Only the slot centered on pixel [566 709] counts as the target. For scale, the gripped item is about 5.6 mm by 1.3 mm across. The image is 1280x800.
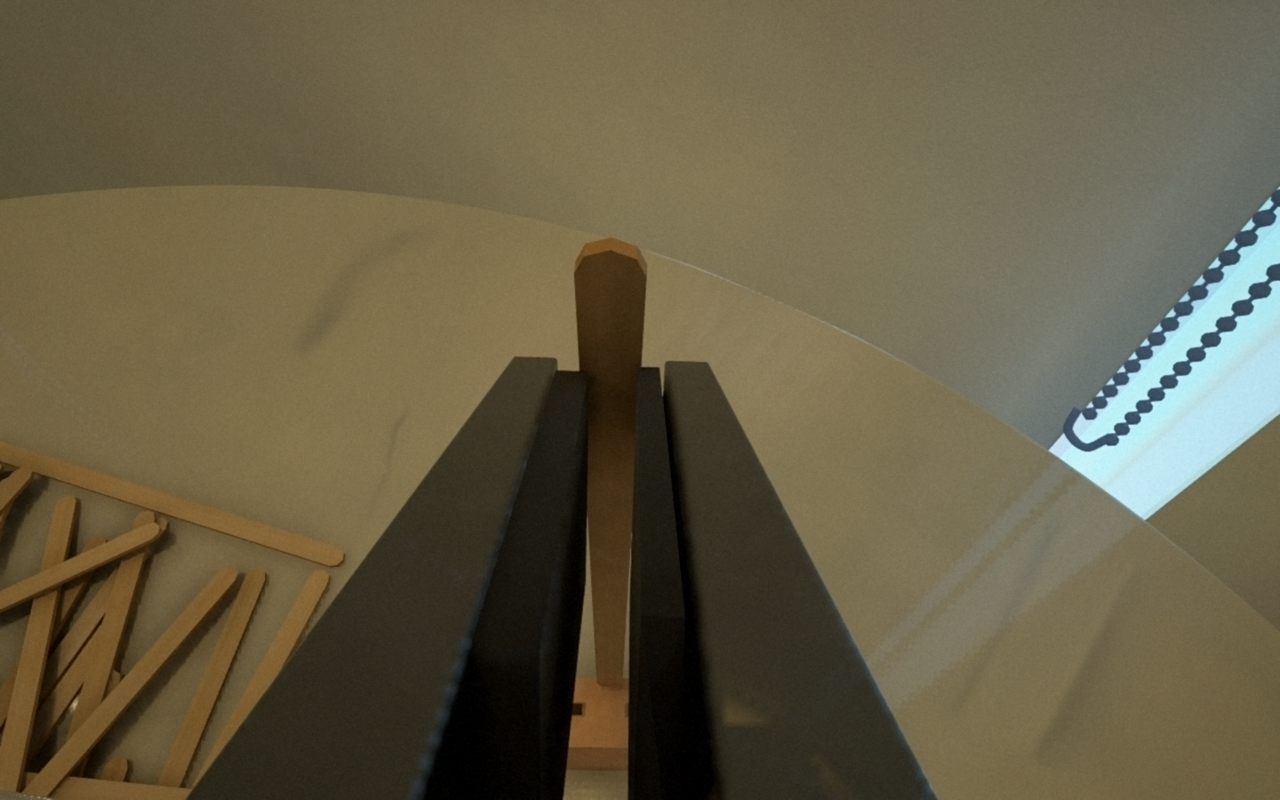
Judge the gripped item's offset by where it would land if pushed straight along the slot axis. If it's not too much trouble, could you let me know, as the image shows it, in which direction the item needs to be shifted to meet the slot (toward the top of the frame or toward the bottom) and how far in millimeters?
Toward the bottom of the frame, 4.8 mm
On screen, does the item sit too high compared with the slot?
Yes
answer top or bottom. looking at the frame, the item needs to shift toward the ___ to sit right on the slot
bottom
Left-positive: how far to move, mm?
9.4 mm
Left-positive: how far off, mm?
-9.4 mm
